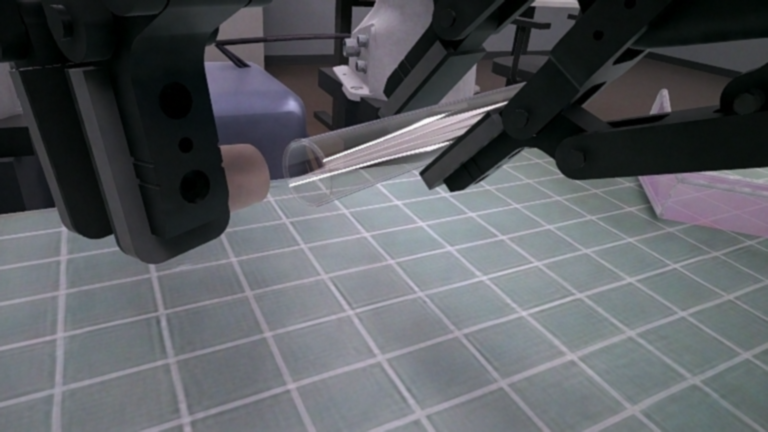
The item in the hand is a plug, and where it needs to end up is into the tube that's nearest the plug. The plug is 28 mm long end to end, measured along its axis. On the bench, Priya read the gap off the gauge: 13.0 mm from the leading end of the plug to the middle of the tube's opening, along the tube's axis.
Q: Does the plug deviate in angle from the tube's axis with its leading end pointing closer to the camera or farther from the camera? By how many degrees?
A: farther, 1.1°
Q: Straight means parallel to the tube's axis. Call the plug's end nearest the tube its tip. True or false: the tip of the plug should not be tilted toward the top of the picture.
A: False
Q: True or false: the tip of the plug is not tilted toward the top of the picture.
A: True
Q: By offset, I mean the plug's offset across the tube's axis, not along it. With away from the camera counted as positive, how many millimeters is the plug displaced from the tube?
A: 3.7 mm
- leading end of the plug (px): (252, 173)
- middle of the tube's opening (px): (304, 174)
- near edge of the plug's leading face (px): (269, 167)
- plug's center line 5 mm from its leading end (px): (236, 177)
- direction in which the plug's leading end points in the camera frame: [0.66, -0.25, 0.71]
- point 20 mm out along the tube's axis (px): (242, 194)
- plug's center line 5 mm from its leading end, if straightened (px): (236, 178)
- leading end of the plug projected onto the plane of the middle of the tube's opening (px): (292, 161)
